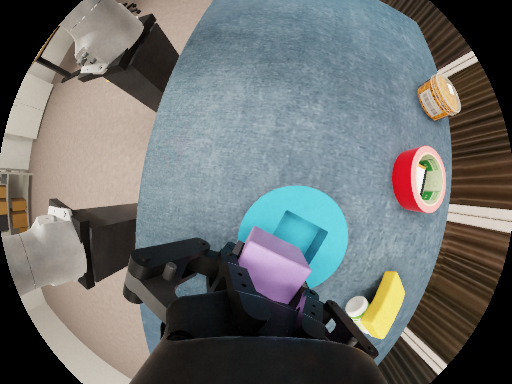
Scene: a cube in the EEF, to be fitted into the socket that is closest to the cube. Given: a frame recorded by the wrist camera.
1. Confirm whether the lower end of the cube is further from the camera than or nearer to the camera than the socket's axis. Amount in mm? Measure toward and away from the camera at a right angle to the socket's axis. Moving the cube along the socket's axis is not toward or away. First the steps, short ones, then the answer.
Leading end at [264, 259], socket at [295, 244]
Gap along the axis ≈ 21.9 mm
Pushed straight in, it lands at [264, 251]
Its miss has a component of 0.3 px further from the camera
Scale that way ≈ 0.85 px/mm
Offset = 0.3 / 0.85 = 0.4 mm
=> 0.4 mm further

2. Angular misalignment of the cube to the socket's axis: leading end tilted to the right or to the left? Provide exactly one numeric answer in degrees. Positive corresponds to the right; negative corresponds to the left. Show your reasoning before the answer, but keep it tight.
Leading end at [264, 259]
50 mm back along its center line: [263, 285]
If it were straight, that would be at [263, 284]
The difference has a component of 0.1 px to the right
At about 1.39 px/mm, that's 0.1 / 1.39 = 0.1 mm
Its back end leans asin(0.1 / 50) = 0° that way
=> 0

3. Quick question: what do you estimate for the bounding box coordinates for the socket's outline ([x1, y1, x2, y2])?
[260, 209, 328, 274]

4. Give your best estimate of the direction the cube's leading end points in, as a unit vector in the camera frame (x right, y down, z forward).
[0.05, -0.02, 1.00]
